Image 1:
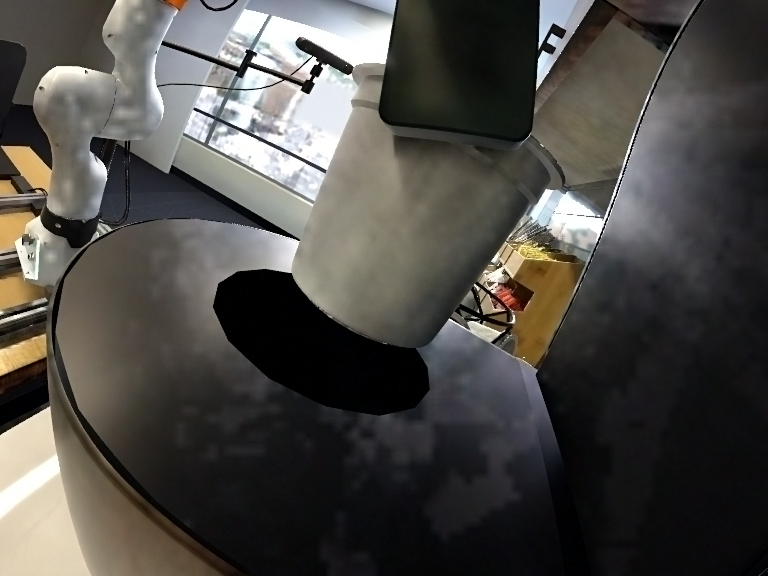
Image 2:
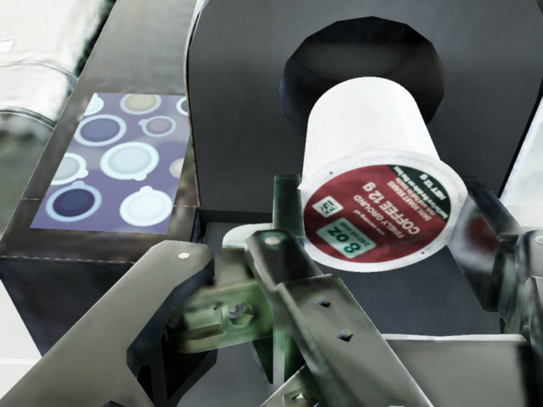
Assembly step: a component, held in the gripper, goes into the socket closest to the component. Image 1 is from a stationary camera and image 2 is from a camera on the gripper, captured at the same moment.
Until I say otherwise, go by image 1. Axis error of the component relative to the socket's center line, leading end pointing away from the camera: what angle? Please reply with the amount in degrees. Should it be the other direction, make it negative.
-1
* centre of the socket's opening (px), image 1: (326, 329)
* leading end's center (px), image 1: (360, 304)
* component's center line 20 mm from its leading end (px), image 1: (402, 227)
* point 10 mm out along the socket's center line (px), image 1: (344, 294)
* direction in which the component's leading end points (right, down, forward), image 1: [-0.47, 0.84, 0.26]
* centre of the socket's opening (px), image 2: (361, 91)
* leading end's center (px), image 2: (362, 119)
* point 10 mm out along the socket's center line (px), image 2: (362, 109)
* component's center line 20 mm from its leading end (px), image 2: (367, 159)
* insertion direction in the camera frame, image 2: [0.05, -0.72, 0.69]
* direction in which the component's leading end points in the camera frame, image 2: [0.02, -0.72, 0.69]
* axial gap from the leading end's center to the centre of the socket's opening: 9.8 mm
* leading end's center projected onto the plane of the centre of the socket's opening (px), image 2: (360, 101)
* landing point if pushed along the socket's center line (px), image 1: (341, 338)
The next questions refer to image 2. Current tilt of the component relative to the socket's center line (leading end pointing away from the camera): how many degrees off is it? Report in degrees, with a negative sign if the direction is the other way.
0
